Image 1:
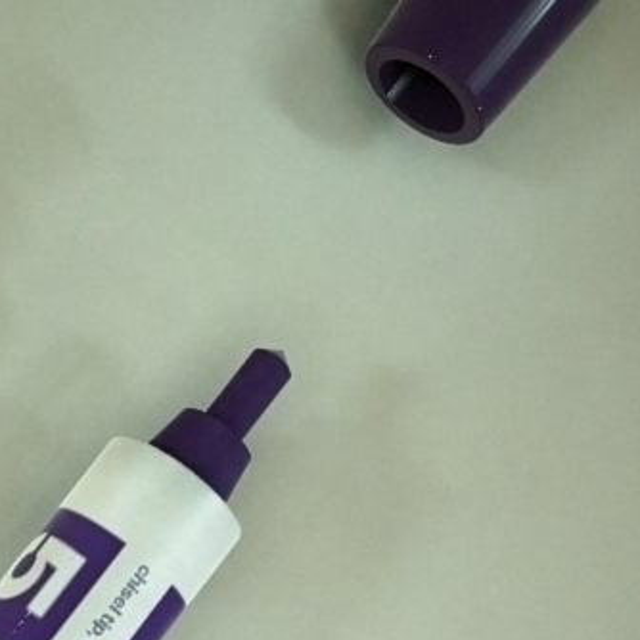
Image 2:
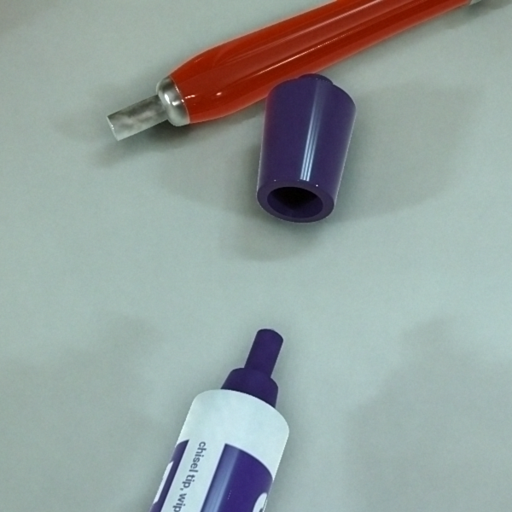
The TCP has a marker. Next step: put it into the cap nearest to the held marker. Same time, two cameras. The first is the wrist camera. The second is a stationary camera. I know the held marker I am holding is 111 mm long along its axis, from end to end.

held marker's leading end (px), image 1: x=282, y=350
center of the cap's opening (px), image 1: x=421, y=97
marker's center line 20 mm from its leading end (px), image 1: x=170, y=494
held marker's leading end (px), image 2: x=273, y=328
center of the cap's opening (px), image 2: x=295, y=202
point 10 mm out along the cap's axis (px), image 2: x=287, y=246
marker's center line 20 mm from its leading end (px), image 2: x=239, y=422
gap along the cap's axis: 31.4 mm
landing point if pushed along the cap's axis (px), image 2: x=297, y=181
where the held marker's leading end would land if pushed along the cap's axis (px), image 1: x=472, y=104
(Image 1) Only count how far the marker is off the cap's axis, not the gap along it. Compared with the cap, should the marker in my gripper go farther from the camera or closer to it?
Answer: It should go farther from the camera.
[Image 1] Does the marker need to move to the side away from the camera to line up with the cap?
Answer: Yes
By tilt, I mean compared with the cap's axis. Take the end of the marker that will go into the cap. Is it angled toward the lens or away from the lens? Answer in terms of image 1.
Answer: Away from the lens
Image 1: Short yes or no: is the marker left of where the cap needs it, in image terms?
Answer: No
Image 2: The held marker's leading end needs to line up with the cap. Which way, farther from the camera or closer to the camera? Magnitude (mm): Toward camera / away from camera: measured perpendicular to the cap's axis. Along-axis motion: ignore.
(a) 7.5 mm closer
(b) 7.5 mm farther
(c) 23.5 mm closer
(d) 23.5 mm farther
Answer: b
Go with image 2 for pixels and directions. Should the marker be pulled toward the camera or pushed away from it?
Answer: pushed
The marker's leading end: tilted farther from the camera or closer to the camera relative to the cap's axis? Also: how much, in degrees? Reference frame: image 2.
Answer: 9 degrees farther
